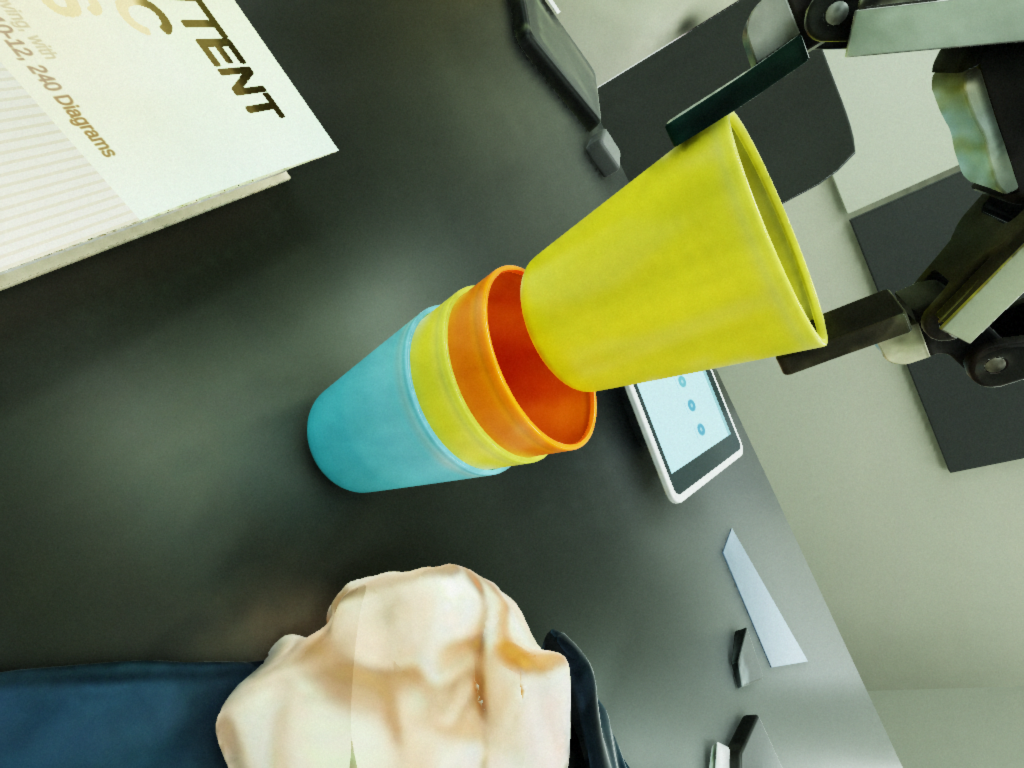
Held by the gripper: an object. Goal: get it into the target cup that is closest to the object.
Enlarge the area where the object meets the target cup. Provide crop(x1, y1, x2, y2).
crop(360, 40, 870, 550)
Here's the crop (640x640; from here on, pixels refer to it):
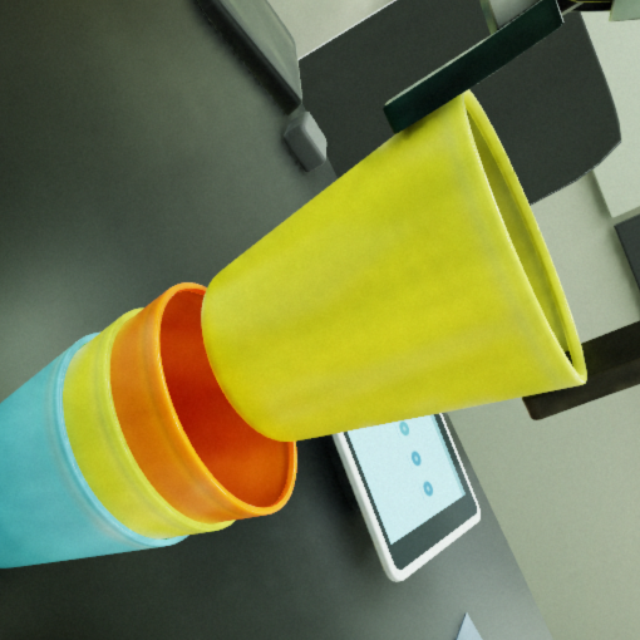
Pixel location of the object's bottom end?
[250, 360]
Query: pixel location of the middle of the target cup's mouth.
[234, 395]
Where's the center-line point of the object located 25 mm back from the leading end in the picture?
[319, 329]
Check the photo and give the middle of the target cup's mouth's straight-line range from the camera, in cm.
21.3 cm
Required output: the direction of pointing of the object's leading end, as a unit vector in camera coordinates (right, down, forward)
[-0.76, 0.31, 0.57]
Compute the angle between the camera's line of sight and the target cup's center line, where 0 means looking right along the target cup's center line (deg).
64
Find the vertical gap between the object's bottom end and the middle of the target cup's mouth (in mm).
8
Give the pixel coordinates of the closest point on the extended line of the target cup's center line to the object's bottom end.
[255, 386]
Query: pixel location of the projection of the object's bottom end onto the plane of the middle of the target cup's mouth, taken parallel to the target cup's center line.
[230, 369]
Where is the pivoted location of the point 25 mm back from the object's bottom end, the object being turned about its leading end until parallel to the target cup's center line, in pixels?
[320, 328]
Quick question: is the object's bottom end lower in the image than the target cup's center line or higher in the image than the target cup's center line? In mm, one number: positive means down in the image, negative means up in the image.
-8
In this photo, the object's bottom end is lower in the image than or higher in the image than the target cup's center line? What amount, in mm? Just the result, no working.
8 mm higher
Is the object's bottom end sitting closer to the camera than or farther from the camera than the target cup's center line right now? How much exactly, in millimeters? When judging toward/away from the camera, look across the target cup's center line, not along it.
4 mm farther
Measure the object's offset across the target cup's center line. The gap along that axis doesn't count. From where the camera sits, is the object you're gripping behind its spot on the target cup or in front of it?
Behind
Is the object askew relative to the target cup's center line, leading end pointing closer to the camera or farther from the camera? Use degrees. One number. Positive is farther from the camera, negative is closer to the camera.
+4
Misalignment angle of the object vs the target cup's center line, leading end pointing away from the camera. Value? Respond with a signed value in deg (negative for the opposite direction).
+4
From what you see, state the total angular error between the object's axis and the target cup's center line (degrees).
4
